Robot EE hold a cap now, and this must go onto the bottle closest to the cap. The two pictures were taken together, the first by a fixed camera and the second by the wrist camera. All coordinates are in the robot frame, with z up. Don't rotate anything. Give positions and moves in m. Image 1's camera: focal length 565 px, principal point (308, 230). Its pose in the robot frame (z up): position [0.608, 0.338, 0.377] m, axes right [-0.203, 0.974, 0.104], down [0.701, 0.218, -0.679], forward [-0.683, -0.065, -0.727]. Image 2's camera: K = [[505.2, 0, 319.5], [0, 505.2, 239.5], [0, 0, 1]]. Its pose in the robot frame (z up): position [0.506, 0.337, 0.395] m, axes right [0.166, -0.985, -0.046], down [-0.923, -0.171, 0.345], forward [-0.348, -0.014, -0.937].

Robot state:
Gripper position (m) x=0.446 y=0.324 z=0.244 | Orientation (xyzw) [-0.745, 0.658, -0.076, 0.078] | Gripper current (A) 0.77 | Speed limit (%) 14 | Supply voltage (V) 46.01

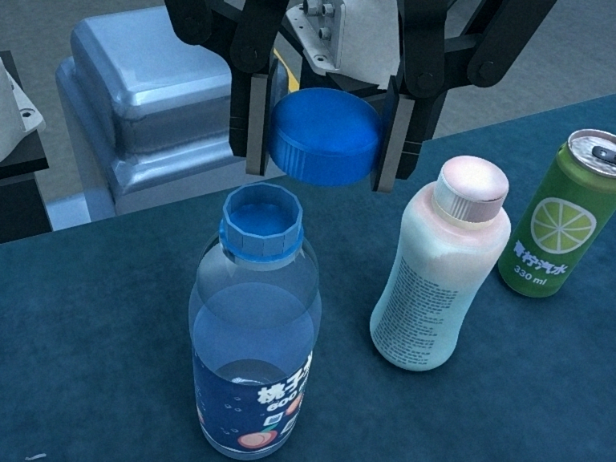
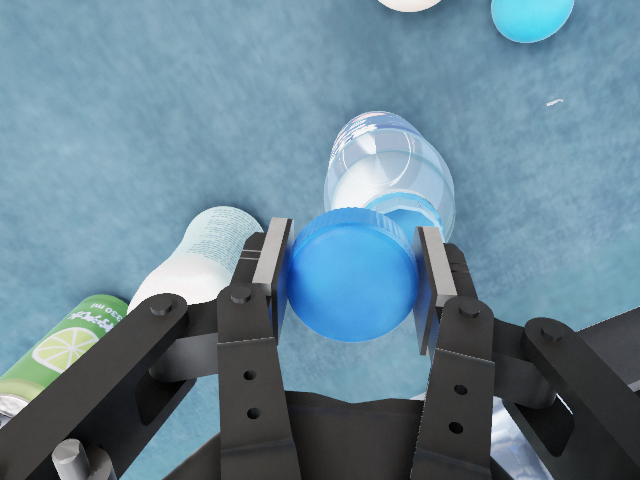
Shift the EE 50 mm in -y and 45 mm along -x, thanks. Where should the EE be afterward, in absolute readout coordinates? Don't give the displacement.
x=0.401 y=0.274 z=0.244
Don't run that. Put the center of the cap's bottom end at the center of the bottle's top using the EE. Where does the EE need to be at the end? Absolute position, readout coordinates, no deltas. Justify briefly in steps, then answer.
Now at x=0.446 y=0.324 z=0.244
Move by x=-0.005 y=-0.022 z=-0.042
x: 0.446 - 0.005 = 0.441
y: 0.324 - 0.022 = 0.302
z: 0.244 - 0.042 = 0.202
So: x=0.441 y=0.302 z=0.202
